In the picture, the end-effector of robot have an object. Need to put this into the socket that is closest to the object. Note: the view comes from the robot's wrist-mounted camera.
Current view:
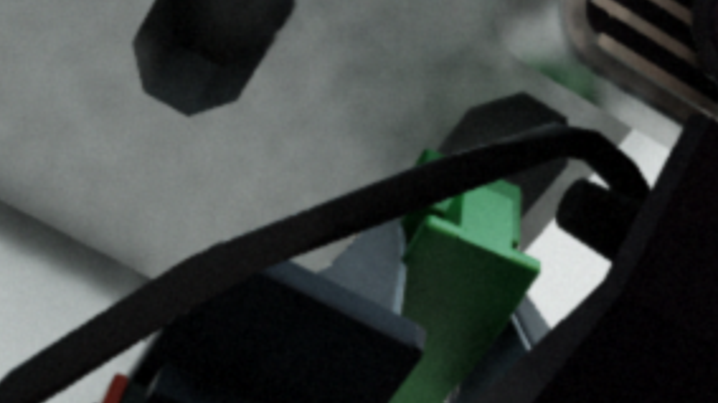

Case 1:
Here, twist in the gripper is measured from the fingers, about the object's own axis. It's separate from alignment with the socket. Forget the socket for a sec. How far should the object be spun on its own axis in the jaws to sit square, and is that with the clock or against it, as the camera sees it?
6 degrees with the clock

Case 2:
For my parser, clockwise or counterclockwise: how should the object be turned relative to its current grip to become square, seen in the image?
clockwise

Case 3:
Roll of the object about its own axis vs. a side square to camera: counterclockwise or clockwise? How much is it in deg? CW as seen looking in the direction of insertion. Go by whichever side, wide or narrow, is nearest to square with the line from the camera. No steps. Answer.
Clockwise, 19 degrees

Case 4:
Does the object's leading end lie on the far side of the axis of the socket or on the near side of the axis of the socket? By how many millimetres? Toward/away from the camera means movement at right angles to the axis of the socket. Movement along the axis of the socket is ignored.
Far side, 7.0 mm

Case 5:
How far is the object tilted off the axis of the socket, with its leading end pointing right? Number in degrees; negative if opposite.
-2

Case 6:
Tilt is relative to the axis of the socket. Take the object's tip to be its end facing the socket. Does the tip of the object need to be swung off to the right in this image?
Yes.

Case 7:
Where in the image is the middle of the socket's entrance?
(483, 180)

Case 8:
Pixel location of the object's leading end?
(445, 214)

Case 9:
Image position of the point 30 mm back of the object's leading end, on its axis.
(432, 318)

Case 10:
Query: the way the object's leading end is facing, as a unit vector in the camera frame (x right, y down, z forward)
[0.05, -0.44, 0.89]

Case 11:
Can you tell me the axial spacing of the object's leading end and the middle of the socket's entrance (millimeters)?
4.3 mm

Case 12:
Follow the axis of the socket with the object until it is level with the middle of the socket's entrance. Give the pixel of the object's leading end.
(448, 201)

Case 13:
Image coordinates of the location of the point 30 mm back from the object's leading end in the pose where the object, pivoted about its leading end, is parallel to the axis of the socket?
(425, 320)
